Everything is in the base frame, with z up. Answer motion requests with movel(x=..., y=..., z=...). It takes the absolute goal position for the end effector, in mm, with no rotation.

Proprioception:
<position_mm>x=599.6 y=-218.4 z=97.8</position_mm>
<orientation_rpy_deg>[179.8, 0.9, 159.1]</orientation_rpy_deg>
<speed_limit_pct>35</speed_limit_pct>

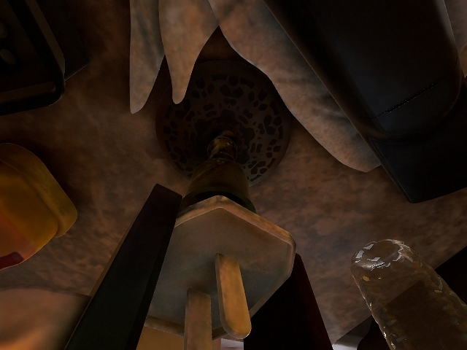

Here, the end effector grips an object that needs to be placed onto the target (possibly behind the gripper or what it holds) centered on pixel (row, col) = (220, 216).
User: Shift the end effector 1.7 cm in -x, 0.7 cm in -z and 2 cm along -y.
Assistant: movel(x=582.6, y=-238.4, z=90.8)
